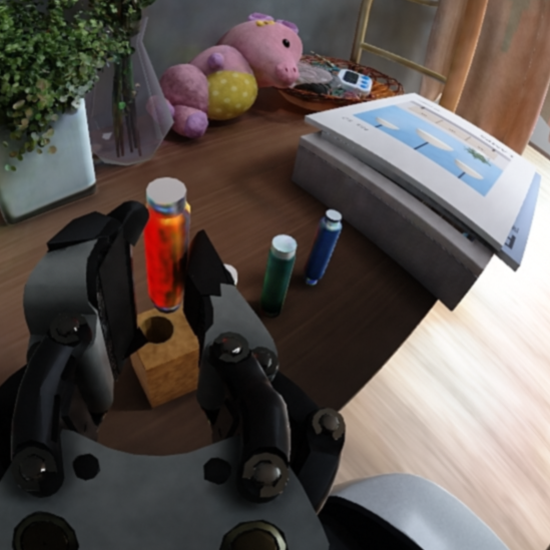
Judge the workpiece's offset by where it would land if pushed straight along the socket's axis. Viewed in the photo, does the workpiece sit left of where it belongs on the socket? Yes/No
No

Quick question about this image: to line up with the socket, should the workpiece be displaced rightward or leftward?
It should be displaced leftward.

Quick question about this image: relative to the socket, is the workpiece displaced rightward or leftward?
It's displaced rightward.

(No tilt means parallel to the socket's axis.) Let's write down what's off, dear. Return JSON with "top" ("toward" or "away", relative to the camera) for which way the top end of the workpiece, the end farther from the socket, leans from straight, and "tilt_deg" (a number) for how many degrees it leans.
{"top": "toward", "tilt_deg": 6}
